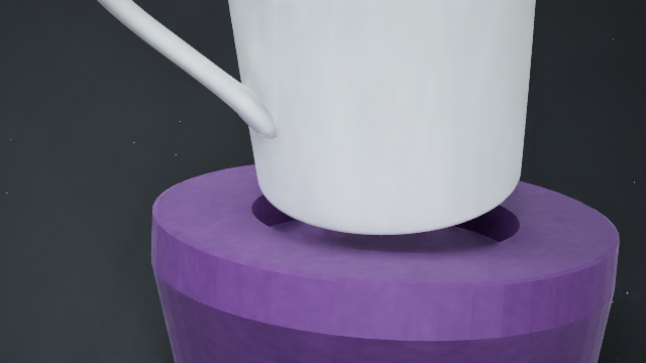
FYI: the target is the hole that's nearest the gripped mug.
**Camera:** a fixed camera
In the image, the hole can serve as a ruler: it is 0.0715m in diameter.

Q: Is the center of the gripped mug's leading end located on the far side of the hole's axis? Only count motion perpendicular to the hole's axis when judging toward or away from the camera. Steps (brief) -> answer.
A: Leading end at (388, 173), hole at (385, 213)
Gap along the axis ≈ 12.0 mm
Pushed straight in, it lands at (386, 217)
Its miss has a component of 3.2 px towards the camera
Scale that way ≈ 0.98 px/mm
Offset = 3.2 / 0.98 = 3.3 mm
Answer: No

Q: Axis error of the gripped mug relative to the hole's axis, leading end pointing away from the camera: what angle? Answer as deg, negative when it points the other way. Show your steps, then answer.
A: If it were straight, the gripped mug would be seen about 76° from end-on
It's seen about 63° from end-on
Its tail end leans 76 - 63 = 13° towards the camera, so its leading end points away from the camera
Answer: 13

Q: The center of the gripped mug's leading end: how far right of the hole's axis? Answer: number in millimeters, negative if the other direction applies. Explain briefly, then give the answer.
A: Leading end at (388, 173), hole at (385, 213)
Gap along the axis ≈ 12.0 mm
Pushed straight in, it lands at (386, 217)
Its miss has a component of 0.8 px right
Scale that way ≈ 3.76 px/mm
Offset = 0.8 / 3.76 = 0.2 mm
Answer: 0.2

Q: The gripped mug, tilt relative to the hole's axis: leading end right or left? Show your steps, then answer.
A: Leading end at (388, 173)
30 mm back along its center line: (385, 68)
If it were straight, that would be at (396, 60)
The difference has a component of 10.4 px left
At about 3.89 px/mm, that's 10.4 / 3.89 = 2.7 mm
Its tail end leans asin(2.7 / 30) = 5° that way, so its leading end points right
Answer: Right

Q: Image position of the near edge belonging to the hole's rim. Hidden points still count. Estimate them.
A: (382, 251)

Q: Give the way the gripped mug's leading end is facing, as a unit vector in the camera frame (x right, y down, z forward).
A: [0.05, 0.89, 0.46]
